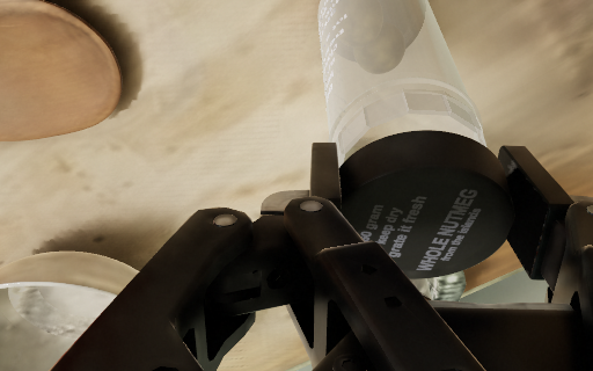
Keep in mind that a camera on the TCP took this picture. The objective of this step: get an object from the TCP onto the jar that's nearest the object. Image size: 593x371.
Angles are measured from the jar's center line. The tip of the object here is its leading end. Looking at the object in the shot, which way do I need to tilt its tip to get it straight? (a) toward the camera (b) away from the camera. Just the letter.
b
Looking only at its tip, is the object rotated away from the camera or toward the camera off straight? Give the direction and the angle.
Toward the camera, 3°
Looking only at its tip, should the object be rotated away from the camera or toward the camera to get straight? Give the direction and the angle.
Away from the camera, 3°
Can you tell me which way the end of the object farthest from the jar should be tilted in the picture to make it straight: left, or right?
Right
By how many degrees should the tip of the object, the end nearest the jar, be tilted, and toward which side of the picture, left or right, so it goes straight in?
6° to the left
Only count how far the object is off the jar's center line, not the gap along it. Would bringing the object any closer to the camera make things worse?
No
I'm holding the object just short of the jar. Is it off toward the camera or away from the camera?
It's off away from the camera.
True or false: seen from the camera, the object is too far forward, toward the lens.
False
